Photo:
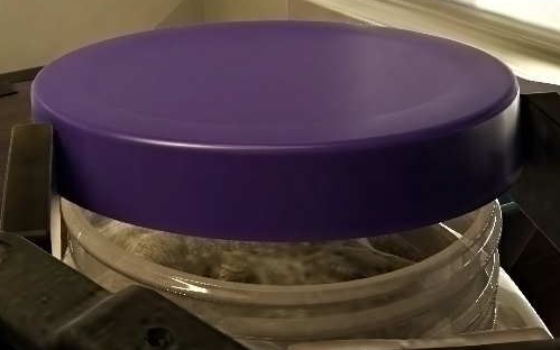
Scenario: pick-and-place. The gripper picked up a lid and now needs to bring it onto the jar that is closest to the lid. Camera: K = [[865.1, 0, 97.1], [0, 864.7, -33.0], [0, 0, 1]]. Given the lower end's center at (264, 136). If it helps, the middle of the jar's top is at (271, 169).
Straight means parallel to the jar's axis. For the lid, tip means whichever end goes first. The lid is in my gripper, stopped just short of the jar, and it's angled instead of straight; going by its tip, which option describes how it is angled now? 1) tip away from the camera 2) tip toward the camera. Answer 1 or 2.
2

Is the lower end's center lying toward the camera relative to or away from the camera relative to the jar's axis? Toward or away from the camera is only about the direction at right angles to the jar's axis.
toward

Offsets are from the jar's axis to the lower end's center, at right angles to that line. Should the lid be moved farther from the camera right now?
Yes
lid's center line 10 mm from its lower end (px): (262, 88)
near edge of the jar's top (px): (277, 289)
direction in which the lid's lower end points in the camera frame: [0.06, 0.99, 0.14]
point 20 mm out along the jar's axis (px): (268, 77)
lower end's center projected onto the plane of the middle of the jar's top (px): (266, 172)
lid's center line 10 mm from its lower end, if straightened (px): (262, 89)
